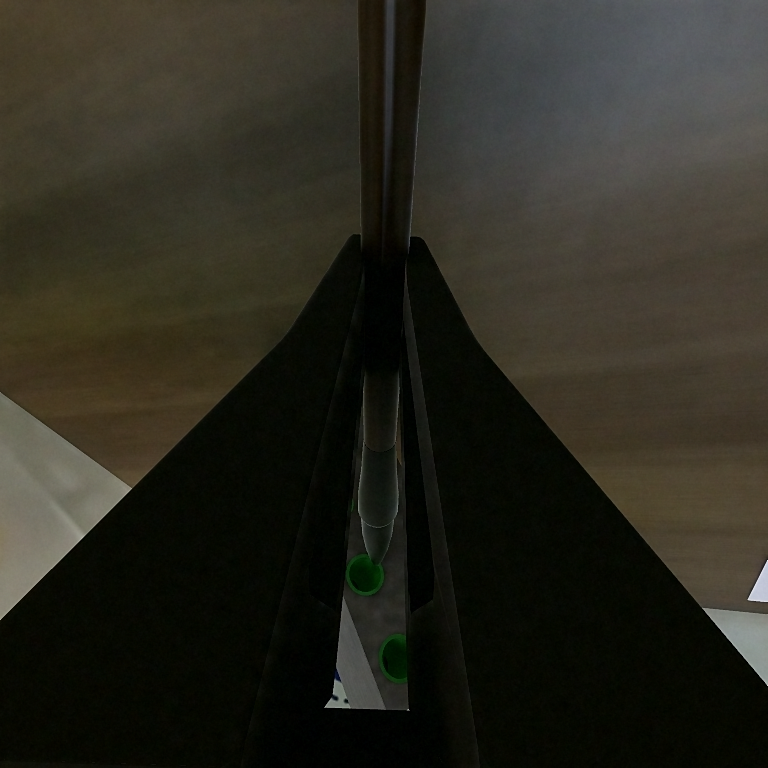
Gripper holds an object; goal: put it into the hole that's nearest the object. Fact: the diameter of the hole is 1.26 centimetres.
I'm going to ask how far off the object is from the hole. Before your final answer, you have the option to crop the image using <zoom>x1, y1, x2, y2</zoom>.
<zoom>330, 520, 430, 620</zoom>
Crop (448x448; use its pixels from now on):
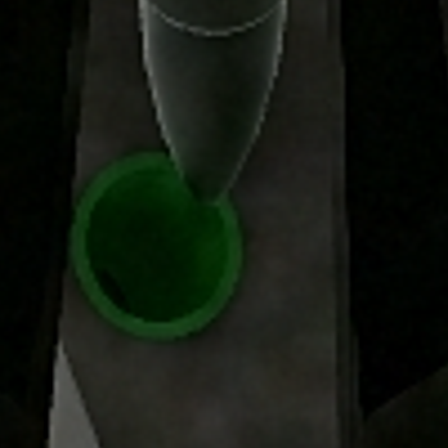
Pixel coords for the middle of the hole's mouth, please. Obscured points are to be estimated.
[157, 243]
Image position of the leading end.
[208, 198]
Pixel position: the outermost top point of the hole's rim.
[159, 167]
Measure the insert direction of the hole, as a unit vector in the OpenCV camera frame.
[-0.31, 0.57, 0.76]
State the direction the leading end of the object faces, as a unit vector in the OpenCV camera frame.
[-0.02, 0.70, 0.71]
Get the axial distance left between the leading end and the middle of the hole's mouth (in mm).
16.0
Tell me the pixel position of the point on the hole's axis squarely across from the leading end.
[212, 193]
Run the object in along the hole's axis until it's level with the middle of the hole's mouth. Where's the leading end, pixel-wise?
[153, 248]
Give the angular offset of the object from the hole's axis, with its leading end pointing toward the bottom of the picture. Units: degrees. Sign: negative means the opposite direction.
8
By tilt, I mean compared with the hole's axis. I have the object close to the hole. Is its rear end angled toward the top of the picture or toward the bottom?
Top
